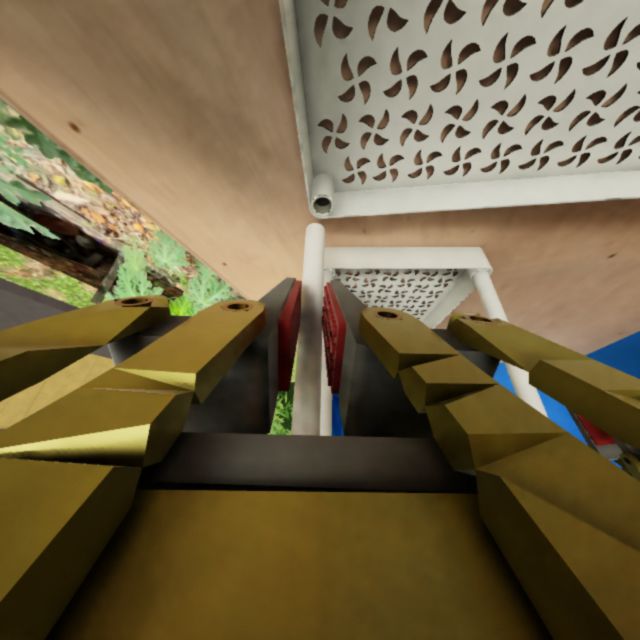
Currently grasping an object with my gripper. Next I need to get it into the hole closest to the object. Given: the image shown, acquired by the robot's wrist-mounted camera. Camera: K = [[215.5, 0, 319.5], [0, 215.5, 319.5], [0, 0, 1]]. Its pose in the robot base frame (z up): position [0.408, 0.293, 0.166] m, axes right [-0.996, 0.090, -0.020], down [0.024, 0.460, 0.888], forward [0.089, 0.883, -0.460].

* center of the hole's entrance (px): (322, 206)
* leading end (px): (315, 230)
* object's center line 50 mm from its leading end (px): (312, 298)
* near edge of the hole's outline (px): (322, 197)
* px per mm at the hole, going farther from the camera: 1.3
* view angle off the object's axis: 44°
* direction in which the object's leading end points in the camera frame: [0.03, -0.91, 0.41]
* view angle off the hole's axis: 35°
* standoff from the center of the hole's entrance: 24 mm
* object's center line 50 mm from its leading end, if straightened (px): (312, 295)
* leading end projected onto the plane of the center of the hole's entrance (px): (316, 206)
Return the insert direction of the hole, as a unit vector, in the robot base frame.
[0.00, 0.00, -1.00]
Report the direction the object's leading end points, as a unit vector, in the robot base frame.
[-0.01, -0.06, -1.00]
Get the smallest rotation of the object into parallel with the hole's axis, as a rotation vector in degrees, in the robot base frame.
[3, -1, 0]
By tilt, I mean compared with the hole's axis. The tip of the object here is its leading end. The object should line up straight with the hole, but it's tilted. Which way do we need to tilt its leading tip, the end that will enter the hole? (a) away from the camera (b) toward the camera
a
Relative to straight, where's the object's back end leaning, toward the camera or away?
It's leaning away from the camera.
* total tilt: 3°
